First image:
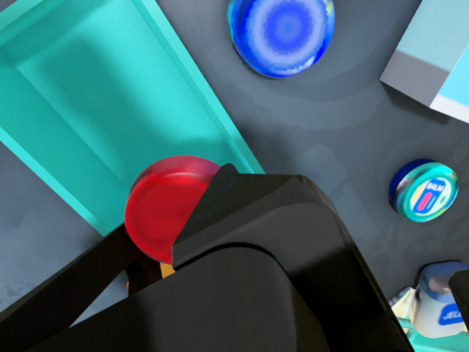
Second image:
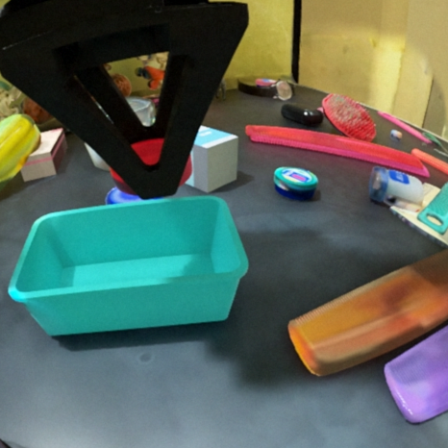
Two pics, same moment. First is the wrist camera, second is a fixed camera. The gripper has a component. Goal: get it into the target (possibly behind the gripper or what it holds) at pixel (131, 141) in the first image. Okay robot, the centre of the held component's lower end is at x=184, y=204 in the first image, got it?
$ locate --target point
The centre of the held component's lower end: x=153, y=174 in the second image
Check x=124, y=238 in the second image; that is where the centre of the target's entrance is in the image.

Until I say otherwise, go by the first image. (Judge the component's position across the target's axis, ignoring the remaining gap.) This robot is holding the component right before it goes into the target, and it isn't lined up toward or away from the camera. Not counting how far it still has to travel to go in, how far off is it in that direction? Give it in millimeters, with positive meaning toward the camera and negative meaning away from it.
-11.1 mm
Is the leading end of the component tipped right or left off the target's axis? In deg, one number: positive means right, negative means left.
+7
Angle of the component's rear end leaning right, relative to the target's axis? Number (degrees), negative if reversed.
-7
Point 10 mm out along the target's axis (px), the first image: x=132, y=153
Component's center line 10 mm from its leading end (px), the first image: x=184, y=222
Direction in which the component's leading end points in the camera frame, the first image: [-0.10, -0.49, 0.87]
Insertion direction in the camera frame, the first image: [-0.23, -0.49, 0.84]
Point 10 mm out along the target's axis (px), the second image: x=121, y=221
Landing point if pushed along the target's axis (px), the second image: x=158, y=225
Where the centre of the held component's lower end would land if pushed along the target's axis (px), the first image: x=175, y=163
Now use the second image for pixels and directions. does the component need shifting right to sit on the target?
no
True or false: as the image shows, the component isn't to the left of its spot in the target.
True
